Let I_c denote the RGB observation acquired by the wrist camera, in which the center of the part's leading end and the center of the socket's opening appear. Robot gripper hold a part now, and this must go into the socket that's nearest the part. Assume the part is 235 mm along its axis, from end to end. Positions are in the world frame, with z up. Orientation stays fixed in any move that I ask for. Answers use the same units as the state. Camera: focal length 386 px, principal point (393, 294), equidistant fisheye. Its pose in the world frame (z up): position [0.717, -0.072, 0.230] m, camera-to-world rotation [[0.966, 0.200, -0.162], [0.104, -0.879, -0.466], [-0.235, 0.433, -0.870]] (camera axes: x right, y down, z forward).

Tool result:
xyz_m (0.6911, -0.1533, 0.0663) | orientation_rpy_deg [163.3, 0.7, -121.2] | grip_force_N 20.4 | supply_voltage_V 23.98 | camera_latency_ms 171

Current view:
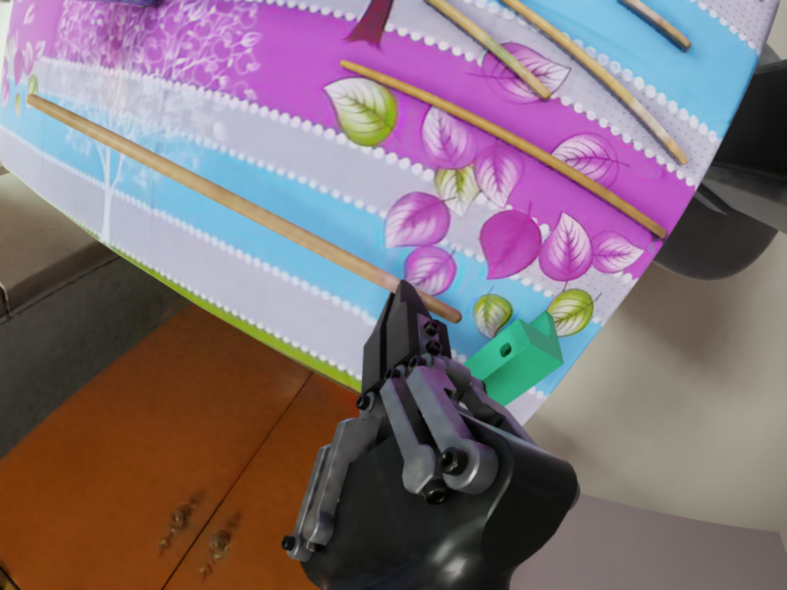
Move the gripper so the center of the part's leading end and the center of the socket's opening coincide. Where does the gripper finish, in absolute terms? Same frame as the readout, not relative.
(0.7195, -0.1684, 0.0628)
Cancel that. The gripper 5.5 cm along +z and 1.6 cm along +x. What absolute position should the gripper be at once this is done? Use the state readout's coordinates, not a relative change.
(0.7071, -0.1533, 0.1213)
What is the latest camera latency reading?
171 ms
